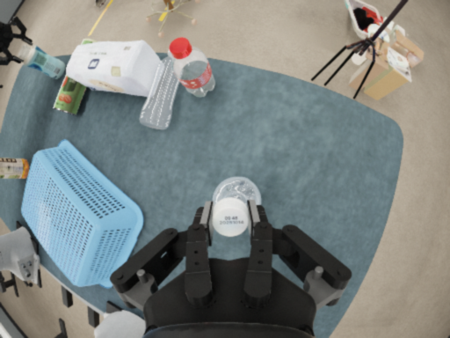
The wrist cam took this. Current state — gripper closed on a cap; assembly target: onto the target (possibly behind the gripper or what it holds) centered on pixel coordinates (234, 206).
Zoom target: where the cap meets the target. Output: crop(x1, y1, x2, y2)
crop(170, 160, 270, 260)
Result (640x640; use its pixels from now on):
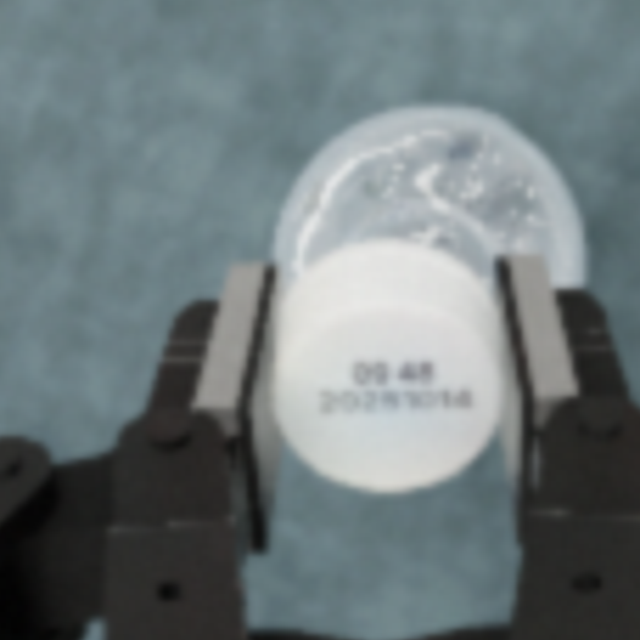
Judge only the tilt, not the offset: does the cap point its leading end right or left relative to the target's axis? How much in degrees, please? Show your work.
Leading end at [388, 340]
10 mm back along its center line: [388, 382]
If it were straight, that would be at [380, 355]
The difference has a component of 6.9 px right
At about 7.89 px/mm, that's 6.9 / 7.89 = 0.9 mm
Its rear end leans asin(0.9 / 10) = 5° that way, so its leading end points left
Answer: left, 5 degrees
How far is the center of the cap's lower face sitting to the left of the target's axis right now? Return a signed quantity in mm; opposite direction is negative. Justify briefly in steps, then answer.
Leading end at [388, 340], target at [411, 300]
Gap along the axis ≈ 33.5 mm
Pushed straight on, it lands at [408, 301]
Its miss has a component of 3.2 px left
Scale that way ≈ 6.27 px/mm
Offset = 3.2 / 6.27 = 0.5 mm
Answer: 0.5
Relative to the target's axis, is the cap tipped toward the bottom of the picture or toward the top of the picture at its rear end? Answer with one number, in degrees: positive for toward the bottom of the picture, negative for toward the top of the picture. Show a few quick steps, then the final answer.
Leading end at [388, 340]
10 mm back along its center line: [388, 382]
If it were straight, that would be at [380, 355]
The difference has a component of 27.9 px toward the bottom of the picture
At about 7.75 px/mm, that's 27.9 / 7.75 = 3.6 mm
Its rear end leans asin(3.6 / 10) = 21° that way, so its leading end points toward the top of the picture
Answer: 21
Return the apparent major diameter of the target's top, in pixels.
157 px
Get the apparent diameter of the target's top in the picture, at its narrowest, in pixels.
153 px
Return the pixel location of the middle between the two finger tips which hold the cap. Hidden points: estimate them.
[389, 341]
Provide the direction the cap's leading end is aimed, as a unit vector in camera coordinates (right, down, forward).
[0.03, -0.33, 0.94]
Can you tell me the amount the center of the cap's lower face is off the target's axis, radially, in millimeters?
0.6 mm
